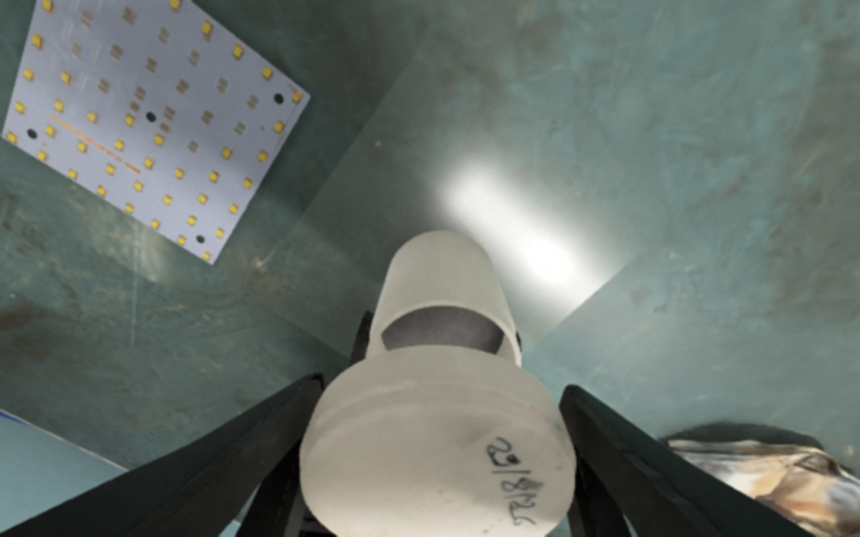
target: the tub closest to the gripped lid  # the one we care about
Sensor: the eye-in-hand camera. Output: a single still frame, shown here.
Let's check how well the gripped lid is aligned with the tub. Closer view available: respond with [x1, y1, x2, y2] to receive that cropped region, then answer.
[350, 177, 710, 537]
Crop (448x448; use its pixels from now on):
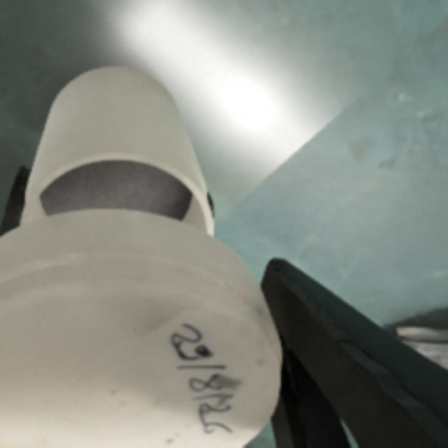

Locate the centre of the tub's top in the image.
(116, 237)

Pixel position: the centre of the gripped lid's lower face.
(108, 322)

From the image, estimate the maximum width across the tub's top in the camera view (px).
194

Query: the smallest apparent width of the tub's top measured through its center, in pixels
153

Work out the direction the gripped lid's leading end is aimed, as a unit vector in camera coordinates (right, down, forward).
[0.03, -0.49, 0.87]

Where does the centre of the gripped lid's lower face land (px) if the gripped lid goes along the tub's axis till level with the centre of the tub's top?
(108, 224)

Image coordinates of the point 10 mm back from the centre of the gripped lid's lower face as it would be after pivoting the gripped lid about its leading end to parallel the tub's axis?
(108, 367)

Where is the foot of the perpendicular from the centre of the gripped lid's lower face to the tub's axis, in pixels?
(119, 338)

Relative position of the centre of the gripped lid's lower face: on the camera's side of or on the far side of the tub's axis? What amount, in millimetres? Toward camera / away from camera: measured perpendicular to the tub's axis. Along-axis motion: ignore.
4.5 mm to the camera's side

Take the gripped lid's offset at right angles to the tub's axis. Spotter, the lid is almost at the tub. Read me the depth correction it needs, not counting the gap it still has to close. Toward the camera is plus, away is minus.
-4.5 mm

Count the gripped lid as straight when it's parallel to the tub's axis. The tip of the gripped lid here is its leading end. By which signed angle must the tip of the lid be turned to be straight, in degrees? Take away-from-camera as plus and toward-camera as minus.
+4.7°

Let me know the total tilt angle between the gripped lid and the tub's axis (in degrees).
4.8
